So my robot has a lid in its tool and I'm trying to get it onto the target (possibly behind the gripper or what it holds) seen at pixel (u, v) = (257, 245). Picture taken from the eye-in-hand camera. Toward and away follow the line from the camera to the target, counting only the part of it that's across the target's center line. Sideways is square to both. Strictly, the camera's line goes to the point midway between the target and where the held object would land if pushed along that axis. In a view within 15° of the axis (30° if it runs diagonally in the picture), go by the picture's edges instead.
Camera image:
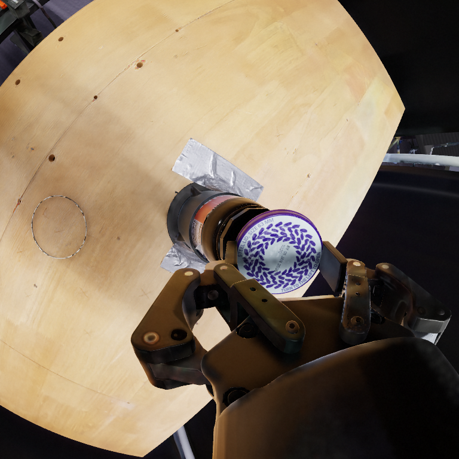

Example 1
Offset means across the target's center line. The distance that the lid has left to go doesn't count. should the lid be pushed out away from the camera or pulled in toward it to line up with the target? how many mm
pulled in toward the camera, 9 mm
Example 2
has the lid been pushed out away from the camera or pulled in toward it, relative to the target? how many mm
pushed out away from the camera, 9 mm
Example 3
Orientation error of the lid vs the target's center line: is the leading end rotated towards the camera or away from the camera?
Away
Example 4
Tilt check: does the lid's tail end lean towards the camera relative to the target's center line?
Yes
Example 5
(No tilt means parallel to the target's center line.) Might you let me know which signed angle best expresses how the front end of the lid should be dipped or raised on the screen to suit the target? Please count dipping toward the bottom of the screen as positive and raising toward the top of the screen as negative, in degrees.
+19°
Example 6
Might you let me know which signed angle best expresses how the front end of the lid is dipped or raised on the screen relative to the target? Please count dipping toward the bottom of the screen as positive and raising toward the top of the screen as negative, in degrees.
-19°
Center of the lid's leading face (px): [278, 252]
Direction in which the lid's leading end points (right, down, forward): [0.02, -0.35, 0.94]
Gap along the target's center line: 17 mm
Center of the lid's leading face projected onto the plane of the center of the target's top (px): [267, 247]
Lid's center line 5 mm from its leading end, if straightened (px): [282, 254]
